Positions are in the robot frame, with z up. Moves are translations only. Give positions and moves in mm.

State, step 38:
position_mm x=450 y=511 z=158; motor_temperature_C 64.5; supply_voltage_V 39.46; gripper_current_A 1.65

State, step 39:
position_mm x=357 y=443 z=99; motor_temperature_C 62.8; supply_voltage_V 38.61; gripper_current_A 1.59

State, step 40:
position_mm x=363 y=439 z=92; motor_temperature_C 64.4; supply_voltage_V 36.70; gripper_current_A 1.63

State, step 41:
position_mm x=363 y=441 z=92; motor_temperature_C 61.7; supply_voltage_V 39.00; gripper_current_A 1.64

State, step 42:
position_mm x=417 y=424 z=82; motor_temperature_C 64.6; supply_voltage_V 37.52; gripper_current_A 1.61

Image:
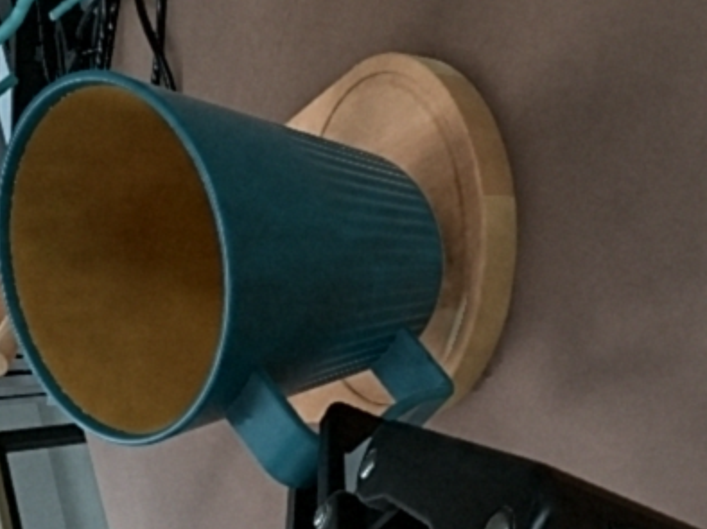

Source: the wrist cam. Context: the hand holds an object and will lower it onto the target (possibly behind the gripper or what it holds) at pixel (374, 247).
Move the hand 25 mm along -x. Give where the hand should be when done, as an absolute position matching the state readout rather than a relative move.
x=392 y=424 z=82
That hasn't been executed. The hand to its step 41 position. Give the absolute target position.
x=363 y=441 z=92
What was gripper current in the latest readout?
1.61 A
